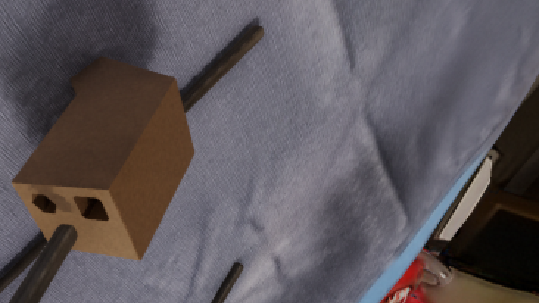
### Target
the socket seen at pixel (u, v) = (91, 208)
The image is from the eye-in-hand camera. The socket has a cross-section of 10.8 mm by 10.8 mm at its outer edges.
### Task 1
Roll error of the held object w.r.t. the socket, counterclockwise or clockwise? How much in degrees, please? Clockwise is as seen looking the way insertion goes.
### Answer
Unclear from this view: somewhere between 16° clockwise and 18° counterclockwise. A closer look or another angle would help.
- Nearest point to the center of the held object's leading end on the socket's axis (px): (82, 223)
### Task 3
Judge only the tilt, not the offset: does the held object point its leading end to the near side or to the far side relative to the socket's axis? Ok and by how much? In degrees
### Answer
Far side, 7°
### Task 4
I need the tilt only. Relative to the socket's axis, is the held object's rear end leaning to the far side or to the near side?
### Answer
Near side
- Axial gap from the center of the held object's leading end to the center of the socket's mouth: 6.4 mm
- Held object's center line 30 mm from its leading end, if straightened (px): (24, 302)
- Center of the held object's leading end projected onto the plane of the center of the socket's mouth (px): (78, 214)
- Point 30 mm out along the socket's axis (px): (46, 281)
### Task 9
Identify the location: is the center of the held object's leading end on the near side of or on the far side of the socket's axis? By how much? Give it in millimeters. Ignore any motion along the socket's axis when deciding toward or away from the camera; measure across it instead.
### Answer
Far side, 7.0 mm
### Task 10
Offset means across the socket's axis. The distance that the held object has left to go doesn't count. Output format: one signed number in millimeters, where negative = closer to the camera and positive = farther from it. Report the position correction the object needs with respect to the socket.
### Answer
-7.0
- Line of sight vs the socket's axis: 57°
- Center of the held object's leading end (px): (70, 228)
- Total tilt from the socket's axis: 7°
